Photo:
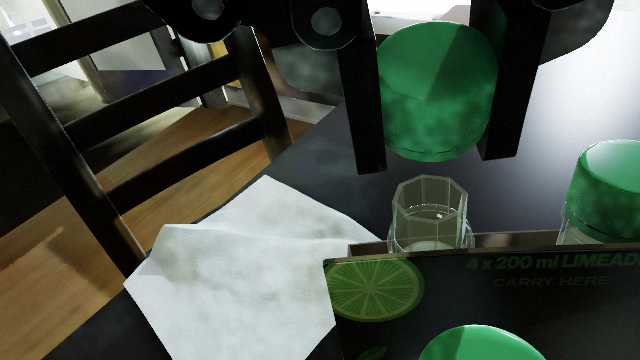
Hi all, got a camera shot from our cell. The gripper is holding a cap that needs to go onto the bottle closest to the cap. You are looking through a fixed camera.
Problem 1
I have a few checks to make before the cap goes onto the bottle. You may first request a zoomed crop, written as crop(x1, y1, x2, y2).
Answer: crop(320, 0, 630, 310)
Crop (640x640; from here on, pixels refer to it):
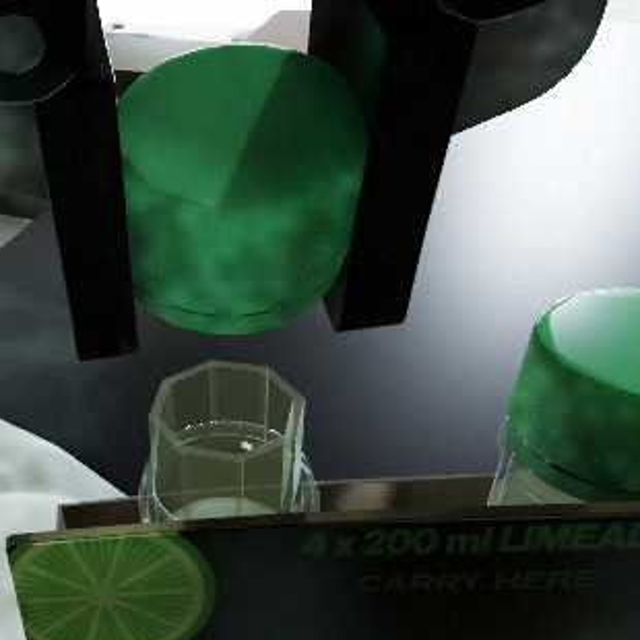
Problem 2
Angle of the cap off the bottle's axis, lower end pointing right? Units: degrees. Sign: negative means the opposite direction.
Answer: -2
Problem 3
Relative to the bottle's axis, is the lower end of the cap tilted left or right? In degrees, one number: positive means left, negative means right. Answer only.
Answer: 2
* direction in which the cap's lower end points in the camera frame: [0.18, 0.54, 0.82]
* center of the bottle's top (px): [225, 407]
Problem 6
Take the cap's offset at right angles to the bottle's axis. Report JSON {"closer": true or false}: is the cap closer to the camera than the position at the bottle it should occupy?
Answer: {"closer": true}
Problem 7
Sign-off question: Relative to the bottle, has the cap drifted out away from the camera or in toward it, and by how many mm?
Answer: In toward the camera, 2.0 mm
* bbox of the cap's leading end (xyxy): [116, 167, 343, 335]
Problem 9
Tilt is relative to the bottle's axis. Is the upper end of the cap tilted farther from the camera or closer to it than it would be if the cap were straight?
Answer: closer
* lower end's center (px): [226, 245]
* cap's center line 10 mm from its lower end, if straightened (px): [225, 165]
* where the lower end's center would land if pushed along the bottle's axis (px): [228, 417]
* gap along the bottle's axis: 26.8 mm
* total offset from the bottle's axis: 2.0 mm
